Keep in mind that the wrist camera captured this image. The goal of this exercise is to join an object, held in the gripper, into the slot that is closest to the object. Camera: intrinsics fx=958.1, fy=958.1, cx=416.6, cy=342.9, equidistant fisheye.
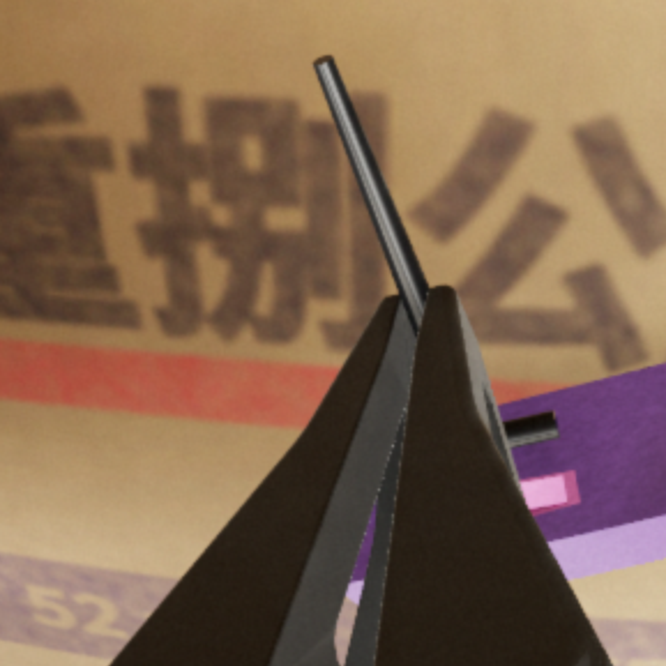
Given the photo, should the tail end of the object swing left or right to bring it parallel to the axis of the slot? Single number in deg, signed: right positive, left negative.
-1
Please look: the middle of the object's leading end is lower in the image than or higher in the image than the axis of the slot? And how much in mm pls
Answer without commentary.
Lower, 1.3 mm
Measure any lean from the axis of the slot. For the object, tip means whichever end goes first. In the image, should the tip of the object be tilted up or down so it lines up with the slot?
up
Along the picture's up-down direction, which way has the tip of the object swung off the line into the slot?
Downward
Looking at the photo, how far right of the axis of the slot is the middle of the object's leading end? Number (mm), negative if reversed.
4.7
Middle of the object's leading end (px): (477, 451)
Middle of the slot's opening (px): (490, 506)
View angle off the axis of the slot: 28°
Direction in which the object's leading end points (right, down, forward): [0.30, 0.74, 0.61]
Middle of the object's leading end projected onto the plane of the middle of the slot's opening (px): (514, 508)
